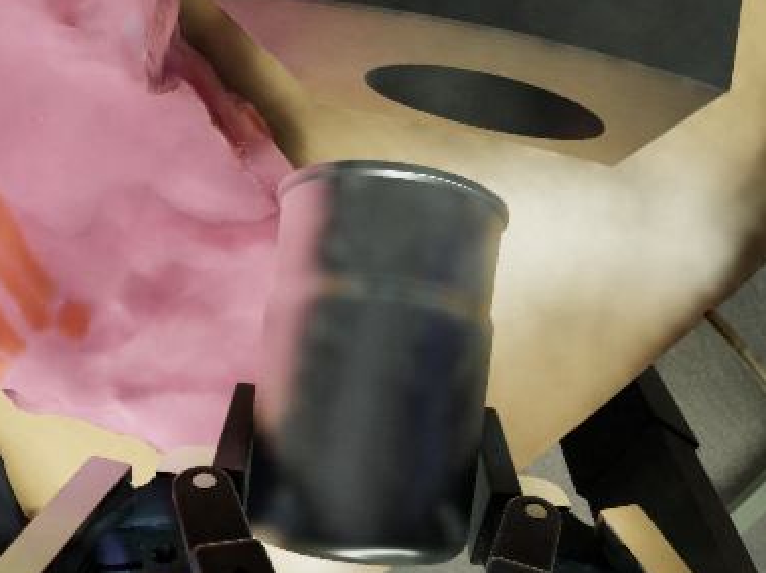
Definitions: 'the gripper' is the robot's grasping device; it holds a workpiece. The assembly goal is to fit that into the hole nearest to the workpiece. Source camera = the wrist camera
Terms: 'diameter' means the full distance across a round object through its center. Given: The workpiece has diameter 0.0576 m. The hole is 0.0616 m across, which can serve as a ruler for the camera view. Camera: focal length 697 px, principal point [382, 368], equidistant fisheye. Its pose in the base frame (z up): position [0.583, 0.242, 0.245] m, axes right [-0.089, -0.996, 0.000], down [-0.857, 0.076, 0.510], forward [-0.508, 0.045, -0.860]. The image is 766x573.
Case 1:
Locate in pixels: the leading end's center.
[392, 207]

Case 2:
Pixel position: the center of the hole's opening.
[484, 105]

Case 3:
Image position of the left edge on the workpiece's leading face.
[278, 195]

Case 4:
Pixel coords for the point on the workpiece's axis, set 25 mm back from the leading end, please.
[381, 304]

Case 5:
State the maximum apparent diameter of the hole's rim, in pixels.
246 px

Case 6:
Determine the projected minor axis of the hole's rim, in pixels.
55 px

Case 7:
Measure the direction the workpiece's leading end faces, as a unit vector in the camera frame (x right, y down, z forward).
[0.11, -0.99, 0.11]

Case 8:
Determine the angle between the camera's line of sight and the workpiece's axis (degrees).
70°

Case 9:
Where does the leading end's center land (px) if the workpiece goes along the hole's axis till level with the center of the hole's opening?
[418, 90]

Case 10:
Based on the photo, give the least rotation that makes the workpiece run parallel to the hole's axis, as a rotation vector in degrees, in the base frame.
[-7, -16, -4]

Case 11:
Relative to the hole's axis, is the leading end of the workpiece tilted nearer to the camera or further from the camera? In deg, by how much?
Further, 16°

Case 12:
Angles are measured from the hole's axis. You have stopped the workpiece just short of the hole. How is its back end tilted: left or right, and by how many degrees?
Right, 6°

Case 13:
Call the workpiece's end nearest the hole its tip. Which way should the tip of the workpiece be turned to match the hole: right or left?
Right

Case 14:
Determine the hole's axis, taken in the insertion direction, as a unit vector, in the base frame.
[0.89, -0.29, -0.34]

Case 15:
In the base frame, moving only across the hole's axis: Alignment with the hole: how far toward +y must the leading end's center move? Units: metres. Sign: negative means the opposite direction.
-0.016

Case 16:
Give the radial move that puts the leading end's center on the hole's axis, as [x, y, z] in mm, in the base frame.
[-4.7, -16.1, 1.3]

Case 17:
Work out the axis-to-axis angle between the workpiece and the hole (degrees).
17°
